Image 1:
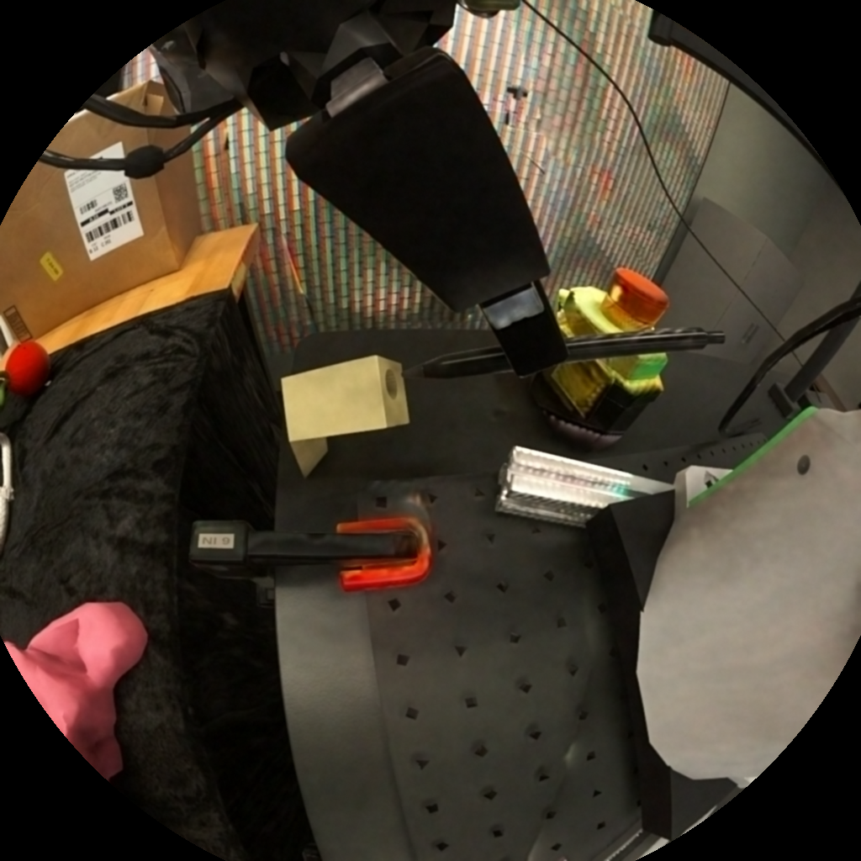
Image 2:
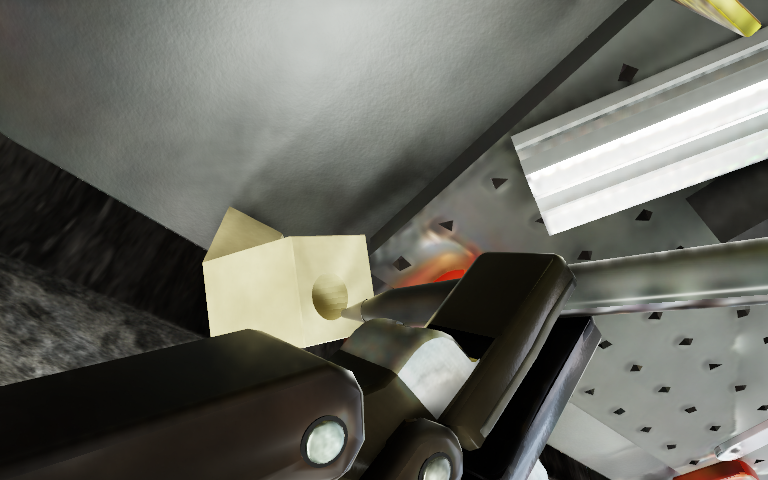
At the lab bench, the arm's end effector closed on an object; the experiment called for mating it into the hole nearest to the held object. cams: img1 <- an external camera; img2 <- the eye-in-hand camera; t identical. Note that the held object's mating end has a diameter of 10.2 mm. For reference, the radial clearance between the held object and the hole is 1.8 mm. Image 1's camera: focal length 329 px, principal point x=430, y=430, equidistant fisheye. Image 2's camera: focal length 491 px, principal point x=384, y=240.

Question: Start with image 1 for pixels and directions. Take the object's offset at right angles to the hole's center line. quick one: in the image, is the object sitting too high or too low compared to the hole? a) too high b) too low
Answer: a
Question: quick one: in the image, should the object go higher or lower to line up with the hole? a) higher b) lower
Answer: b
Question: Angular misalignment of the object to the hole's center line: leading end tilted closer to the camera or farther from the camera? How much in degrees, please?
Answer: farther, 1°
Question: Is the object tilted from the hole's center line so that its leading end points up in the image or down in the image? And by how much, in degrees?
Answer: 0°
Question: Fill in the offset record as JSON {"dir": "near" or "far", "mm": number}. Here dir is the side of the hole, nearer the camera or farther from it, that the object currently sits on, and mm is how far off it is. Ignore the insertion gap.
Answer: {"dir": "near", "mm": 5.0}
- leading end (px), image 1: x=401, y=374
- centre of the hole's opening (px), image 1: x=391, y=384
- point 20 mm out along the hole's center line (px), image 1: x=435, y=376
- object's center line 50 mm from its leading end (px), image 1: x=522, y=355
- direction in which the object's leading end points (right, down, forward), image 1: [-0.96, 0.12, 0.26]
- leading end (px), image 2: x=343, y=313
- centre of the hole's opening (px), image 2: x=330, y=296
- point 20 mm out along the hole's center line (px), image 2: x=380, y=288
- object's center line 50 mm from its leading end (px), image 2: x=505, y=297
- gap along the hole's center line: 7.1 mm
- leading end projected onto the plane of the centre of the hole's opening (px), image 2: x=326, y=315
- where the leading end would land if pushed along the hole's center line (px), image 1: x=386, y=377
